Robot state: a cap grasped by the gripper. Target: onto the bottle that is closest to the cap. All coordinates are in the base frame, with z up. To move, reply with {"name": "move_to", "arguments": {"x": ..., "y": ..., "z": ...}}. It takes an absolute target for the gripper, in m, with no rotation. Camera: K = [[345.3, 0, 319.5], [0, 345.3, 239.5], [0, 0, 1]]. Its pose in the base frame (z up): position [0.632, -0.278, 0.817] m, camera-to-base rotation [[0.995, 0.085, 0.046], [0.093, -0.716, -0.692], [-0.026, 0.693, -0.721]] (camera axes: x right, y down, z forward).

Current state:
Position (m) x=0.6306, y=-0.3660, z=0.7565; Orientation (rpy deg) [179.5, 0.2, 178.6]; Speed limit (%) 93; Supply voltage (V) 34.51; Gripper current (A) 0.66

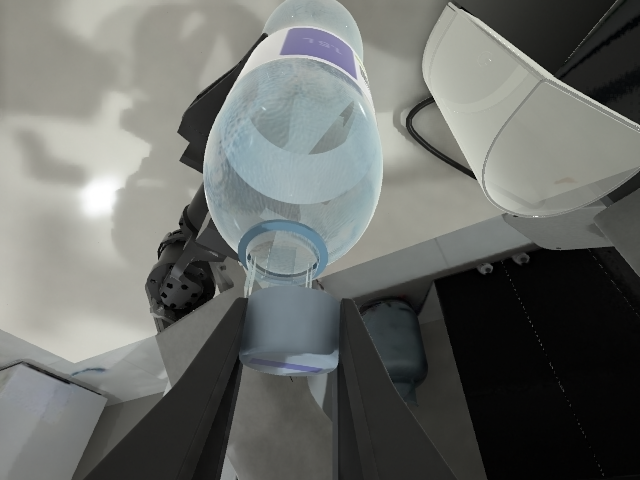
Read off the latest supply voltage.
34.51 V
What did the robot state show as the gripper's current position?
x=0.6306, y=-0.3660, z=0.7565
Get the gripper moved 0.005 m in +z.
{"name": "move_to", "arguments": {"x": 0.6306, "y": -0.3660, "z": 0.7615}}
